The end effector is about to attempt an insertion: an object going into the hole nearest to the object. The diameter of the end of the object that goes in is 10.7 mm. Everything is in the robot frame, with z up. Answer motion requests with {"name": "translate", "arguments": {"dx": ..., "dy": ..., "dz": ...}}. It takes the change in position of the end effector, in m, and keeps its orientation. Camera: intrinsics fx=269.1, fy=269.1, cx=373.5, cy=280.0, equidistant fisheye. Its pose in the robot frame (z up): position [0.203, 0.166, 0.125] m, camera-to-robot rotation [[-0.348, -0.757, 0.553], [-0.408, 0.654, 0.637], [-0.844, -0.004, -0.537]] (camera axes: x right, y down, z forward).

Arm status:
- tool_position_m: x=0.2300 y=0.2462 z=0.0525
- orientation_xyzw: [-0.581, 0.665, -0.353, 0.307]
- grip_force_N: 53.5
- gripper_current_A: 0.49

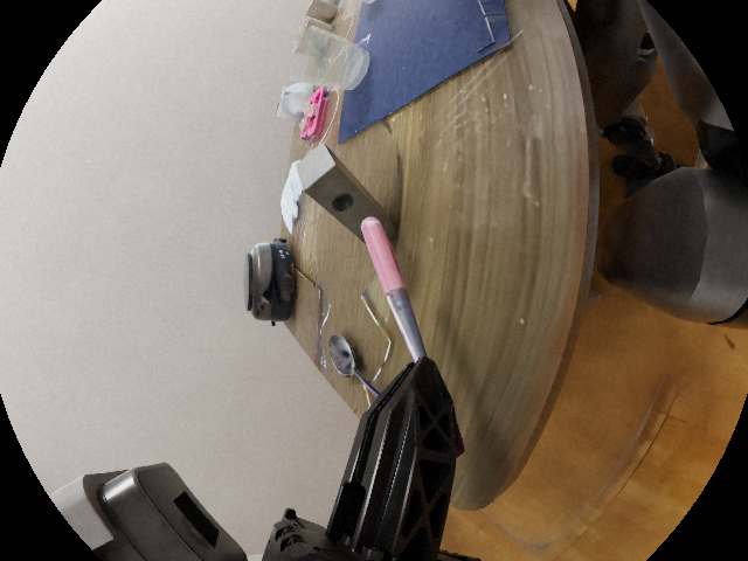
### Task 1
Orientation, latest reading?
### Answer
[-0.581, 0.665, -0.353, 0.307]
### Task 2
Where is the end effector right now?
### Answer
x=0.2300 y=0.2462 z=0.0525
